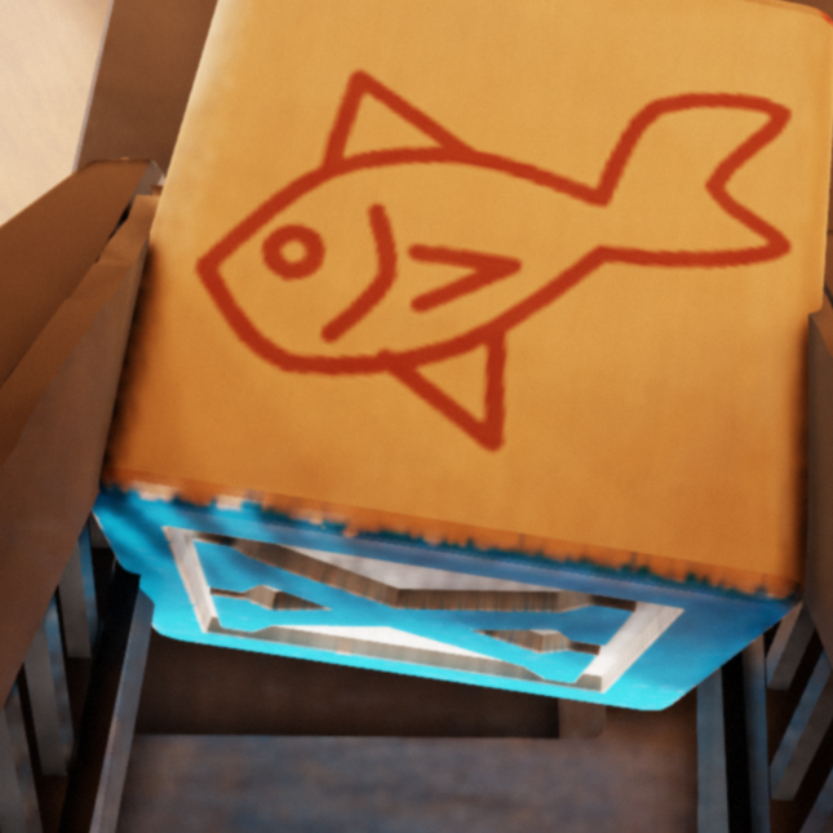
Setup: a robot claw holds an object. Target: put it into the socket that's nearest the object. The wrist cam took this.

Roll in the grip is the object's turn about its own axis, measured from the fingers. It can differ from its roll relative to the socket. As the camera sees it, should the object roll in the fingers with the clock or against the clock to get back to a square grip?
against the clock
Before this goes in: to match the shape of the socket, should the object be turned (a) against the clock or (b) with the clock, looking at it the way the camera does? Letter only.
a
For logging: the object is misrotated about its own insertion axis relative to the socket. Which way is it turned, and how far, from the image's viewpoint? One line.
clockwise 8 degrees
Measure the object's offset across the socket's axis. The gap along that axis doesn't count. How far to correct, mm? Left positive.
5.2 mm
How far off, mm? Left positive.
-5.2 mm
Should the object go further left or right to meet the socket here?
left
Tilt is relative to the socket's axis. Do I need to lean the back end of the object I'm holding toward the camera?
No.
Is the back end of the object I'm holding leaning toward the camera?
Yes.
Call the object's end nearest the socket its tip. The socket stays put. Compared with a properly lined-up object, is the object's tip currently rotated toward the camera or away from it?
The tip is rotated 12° away from the camera.
